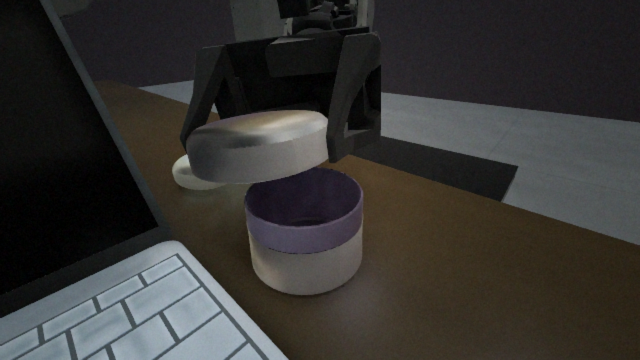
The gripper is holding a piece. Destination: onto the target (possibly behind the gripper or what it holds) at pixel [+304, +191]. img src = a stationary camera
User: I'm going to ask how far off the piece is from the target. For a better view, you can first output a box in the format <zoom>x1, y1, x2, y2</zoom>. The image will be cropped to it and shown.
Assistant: <zoom>110, 10, 400, 300</zoom>
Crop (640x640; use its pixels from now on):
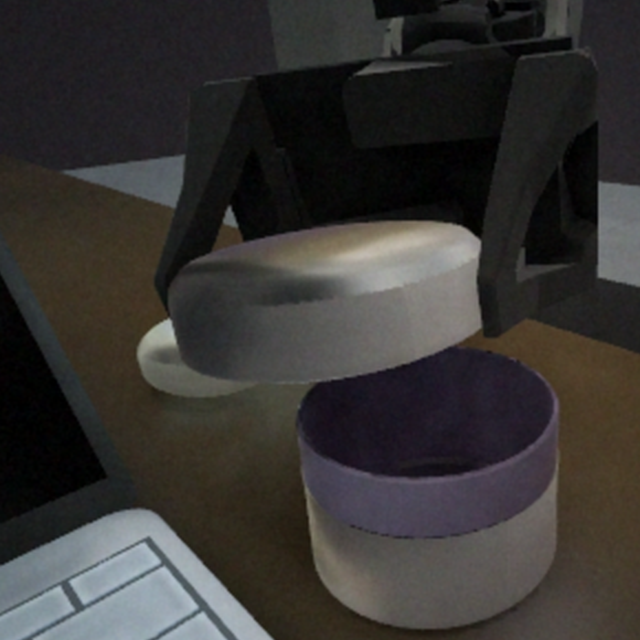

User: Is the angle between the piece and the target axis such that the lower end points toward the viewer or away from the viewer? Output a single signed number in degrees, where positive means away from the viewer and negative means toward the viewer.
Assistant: -5

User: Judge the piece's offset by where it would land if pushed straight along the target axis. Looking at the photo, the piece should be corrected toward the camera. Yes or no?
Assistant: Yes

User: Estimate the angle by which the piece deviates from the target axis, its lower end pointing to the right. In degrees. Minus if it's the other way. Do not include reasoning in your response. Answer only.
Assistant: 4

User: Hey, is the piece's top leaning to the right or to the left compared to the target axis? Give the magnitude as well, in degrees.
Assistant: left, 4 degrees

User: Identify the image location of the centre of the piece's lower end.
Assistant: [343, 324]

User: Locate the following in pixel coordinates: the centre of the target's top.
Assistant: [428, 400]

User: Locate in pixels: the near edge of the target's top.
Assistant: [444, 480]

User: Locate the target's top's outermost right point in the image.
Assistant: [555, 388]

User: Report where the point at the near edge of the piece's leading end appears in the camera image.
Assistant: [336, 385]

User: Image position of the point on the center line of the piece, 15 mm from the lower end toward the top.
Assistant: [332, 260]

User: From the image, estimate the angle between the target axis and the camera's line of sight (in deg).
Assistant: 60 degrees

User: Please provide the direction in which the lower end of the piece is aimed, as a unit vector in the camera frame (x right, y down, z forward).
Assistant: [0.09, 0.91, 0.40]

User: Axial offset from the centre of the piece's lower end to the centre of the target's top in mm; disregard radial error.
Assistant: 19 mm

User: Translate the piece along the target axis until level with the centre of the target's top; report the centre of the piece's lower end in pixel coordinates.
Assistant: [352, 395]
